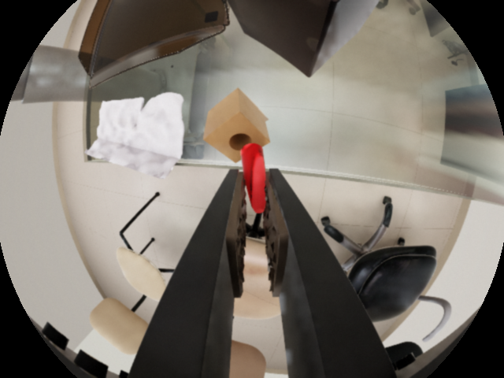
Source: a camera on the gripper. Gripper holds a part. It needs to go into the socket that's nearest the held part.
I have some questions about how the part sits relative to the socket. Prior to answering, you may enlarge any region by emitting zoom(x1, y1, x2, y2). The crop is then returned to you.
zoom(170, 80, 330, 240)
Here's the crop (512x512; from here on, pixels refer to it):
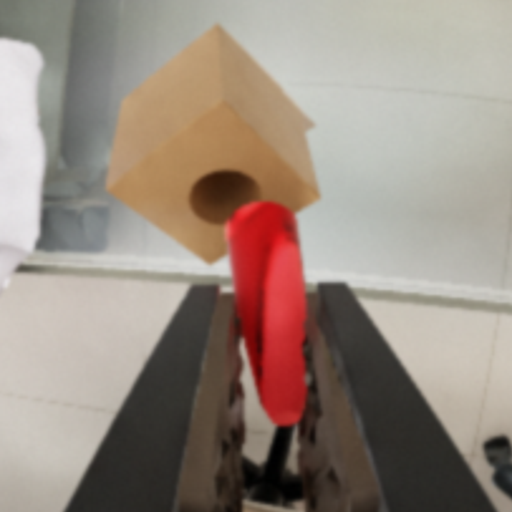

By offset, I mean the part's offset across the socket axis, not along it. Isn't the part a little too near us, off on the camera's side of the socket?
Yes

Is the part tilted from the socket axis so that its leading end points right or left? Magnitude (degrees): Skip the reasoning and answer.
left, 0.5 deg

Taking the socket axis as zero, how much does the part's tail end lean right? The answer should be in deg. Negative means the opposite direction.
+0.5
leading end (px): (261, 229)
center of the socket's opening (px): (225, 198)
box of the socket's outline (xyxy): [188, 170, 262, 225]
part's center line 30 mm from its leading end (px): (284, 403)
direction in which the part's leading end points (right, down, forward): [-0.09, -0.82, 0.57]
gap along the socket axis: 11 mm
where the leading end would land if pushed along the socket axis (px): (256, 183)
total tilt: 1.0 deg
